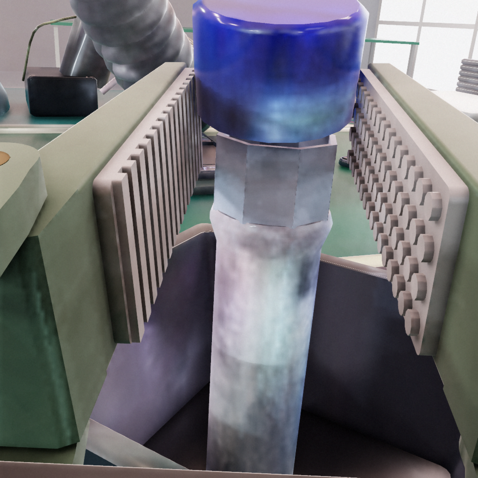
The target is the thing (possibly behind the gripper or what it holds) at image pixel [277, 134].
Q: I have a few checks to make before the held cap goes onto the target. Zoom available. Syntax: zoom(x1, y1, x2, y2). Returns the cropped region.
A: zoom(150, 0, 400, 250)
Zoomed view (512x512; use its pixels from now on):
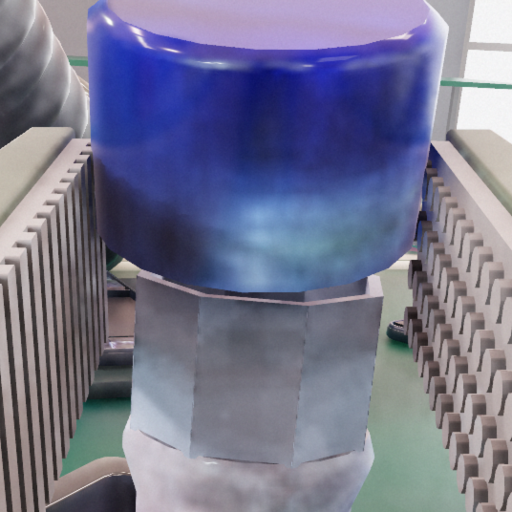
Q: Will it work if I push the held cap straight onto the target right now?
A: Not yet. Swing the held cap's tail end 16° away from the camera, pivoting on its lower end. Shift the held cap 1.4 mm right and 4.9 mm away from the camera. Then guide it straight on.
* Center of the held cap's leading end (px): (254, 216)
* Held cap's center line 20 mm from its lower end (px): (266, 19)
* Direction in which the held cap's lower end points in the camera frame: [-0.02, 0.78, 0.62]
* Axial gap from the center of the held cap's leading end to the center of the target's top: 7.2 mm
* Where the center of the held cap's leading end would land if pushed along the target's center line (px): (248, 283)
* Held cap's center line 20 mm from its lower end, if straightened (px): (271, 12)
